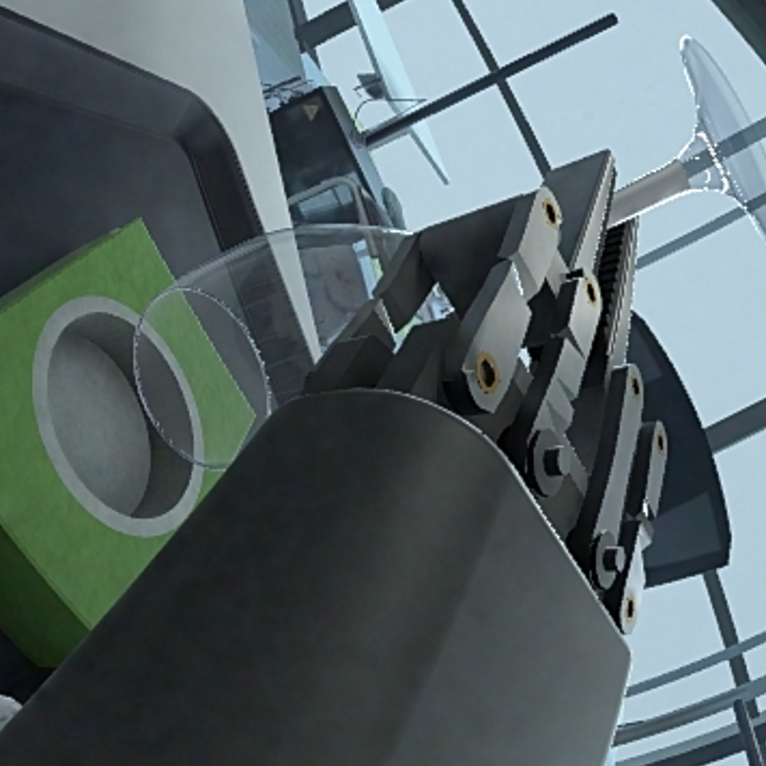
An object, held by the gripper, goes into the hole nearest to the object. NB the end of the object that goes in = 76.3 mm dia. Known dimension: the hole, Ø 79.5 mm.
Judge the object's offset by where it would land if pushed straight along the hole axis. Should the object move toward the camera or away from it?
toward

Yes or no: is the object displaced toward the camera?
No

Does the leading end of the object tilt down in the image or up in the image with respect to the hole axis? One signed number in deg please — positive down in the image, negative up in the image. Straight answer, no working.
0

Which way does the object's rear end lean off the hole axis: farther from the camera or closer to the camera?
closer

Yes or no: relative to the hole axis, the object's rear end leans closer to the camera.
yes
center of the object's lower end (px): (206, 377)
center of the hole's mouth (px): (127, 413)
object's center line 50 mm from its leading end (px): (314, 336)
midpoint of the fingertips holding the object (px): (592, 197)
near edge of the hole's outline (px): (56, 436)
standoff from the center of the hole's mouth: 27.1 mm
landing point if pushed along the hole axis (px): (150, 396)
